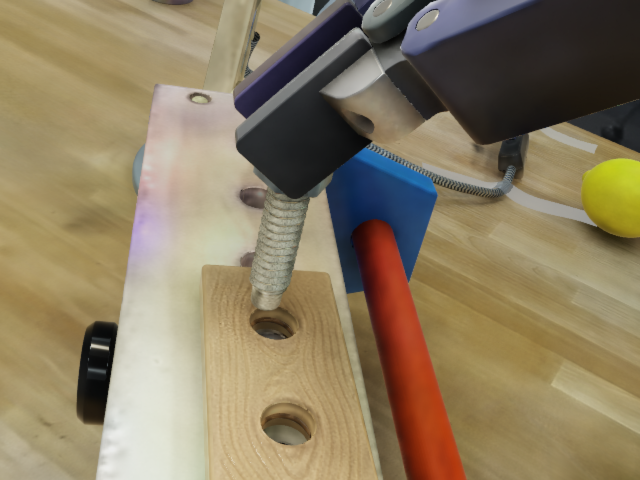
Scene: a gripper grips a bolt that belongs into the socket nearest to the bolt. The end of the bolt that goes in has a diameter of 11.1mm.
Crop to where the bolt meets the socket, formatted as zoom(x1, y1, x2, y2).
zoom(170, 130, 400, 360)
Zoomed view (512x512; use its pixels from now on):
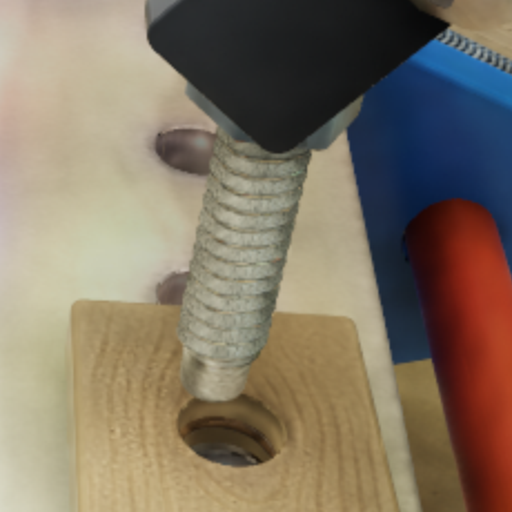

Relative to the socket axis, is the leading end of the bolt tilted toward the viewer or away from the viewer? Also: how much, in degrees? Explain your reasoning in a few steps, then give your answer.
If it were straight, the bolt would be seen about 50° from end-on
It's seen about 51° from end-on
Its back end leans 51 - 50 = 1° away from the viewer, so its leading end points toward the viewer
Answer: 1° toward

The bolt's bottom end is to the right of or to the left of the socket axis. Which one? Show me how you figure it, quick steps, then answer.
Leading end at [211, 383], socket at [231, 428]
Gap along the axis ≈ 4.4 mm
Pushed straight in, it lands at [206, 409]
Its miss has a component of 29.1 px to the left
Scale that way ≈ 7.83 px/mm
Offset = 29.1 / 7.83 = 3.7 mm
Answer: Left

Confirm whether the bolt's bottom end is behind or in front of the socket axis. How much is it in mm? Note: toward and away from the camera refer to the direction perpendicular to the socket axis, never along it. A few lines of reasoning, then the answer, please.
Leading end at [211, 383], socket at [231, 428]
Gap along the axis ≈ 4.4 mm
Pushed straight in, it lands at [206, 409]
Its miss has a component of 13.4 px away from the viewer
Scale that way ≈ 5.17 px/mm
Offset = 13.4 / 5.17 = 2.6 mm
Answer: 2.6 mm behind

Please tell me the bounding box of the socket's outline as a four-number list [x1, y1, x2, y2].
[179, 393, 284, 465]

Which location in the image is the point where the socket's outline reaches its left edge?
[179, 417]

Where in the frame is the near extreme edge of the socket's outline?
[224, 464]

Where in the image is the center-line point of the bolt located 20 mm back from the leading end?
[238, 257]

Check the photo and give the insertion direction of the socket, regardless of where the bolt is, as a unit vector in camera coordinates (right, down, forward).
[-0.19, 0.80, 0.57]

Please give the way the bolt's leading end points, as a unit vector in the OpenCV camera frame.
[-0.20, 0.81, 0.55]

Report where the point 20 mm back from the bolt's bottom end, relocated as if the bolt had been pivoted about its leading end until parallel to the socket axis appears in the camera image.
[236, 258]
